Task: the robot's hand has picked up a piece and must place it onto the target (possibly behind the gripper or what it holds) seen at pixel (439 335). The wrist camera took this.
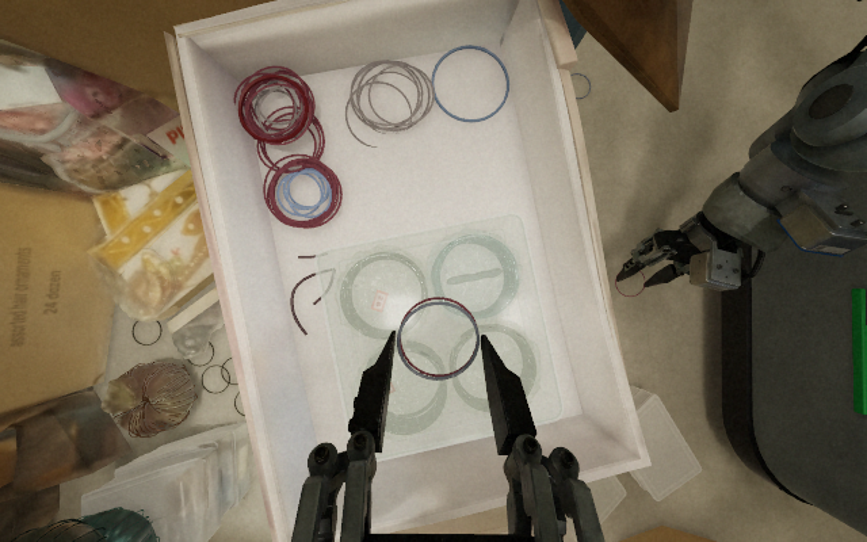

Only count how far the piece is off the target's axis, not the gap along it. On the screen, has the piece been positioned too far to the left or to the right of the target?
It has been positioned too far to the left.
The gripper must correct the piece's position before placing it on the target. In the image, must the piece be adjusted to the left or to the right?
To the right
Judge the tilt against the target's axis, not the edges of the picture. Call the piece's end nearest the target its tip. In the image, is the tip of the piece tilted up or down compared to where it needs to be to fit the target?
up
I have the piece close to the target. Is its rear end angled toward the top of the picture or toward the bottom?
Bottom
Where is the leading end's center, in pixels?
(438, 341)
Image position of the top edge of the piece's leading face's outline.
(438, 301)
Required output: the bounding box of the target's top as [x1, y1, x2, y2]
[311, 209, 568, 468]
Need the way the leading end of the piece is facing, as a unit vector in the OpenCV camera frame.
[-0.05, -0.15, 0.99]
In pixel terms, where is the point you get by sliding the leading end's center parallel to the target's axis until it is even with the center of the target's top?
(437, 335)
